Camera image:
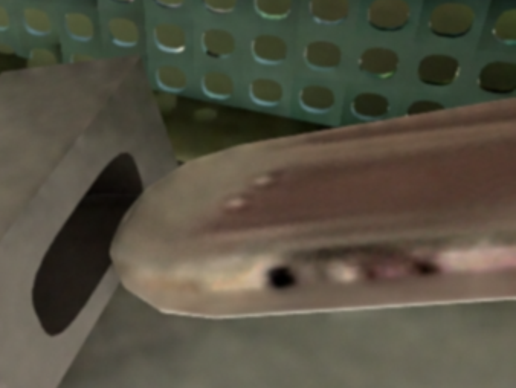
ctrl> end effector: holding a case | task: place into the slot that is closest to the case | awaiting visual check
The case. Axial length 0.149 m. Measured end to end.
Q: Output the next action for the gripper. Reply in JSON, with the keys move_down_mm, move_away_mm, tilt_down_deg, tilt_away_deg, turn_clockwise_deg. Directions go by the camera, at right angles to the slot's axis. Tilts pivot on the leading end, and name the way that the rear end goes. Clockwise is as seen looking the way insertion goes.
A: {"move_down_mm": 0.1, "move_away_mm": -0.1, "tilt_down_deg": 7, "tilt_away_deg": -5, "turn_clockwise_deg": 0}
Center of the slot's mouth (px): (92, 238)
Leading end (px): (120, 237)
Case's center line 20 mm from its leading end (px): (255, 221)
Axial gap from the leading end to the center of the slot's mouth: 4.7 mm
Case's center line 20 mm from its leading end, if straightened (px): (252, 239)
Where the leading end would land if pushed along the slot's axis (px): (93, 237)
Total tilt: 9.0 deg
